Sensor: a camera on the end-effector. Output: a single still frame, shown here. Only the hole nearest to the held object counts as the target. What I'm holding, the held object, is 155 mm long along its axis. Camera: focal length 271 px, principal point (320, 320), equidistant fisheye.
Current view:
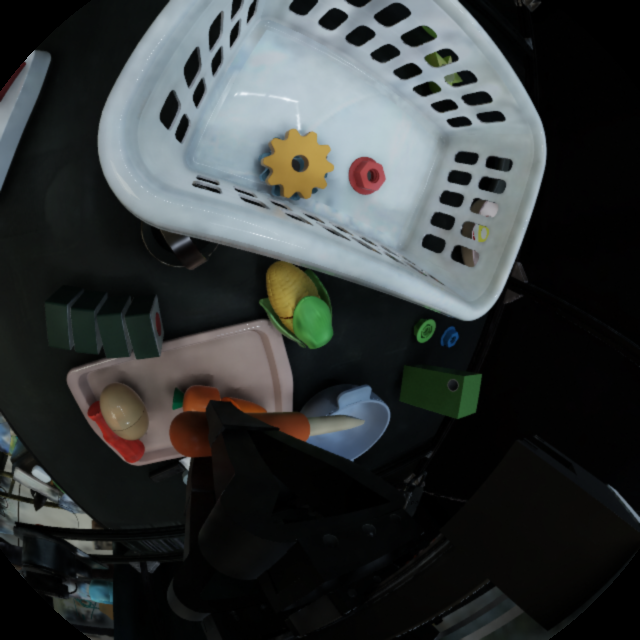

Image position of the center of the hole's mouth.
(452, 385)
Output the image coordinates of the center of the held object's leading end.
(357, 419)
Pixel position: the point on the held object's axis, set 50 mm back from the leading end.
(322, 425)
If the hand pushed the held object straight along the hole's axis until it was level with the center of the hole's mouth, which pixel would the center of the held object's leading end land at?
(454, 401)
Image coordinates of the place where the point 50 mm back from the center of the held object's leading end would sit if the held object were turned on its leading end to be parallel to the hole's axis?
(304, 426)
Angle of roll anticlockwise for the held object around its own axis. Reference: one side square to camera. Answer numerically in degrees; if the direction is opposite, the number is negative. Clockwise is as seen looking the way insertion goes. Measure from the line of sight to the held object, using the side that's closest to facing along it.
-25.5
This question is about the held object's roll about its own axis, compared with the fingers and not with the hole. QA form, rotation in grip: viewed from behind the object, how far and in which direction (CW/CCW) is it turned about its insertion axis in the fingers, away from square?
19.9° CCW
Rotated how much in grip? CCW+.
+19.9°
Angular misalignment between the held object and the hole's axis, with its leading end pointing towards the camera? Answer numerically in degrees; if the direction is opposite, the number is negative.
-22.9
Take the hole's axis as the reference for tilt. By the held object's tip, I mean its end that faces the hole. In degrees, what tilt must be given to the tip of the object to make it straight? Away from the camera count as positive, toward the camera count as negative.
-22.9°
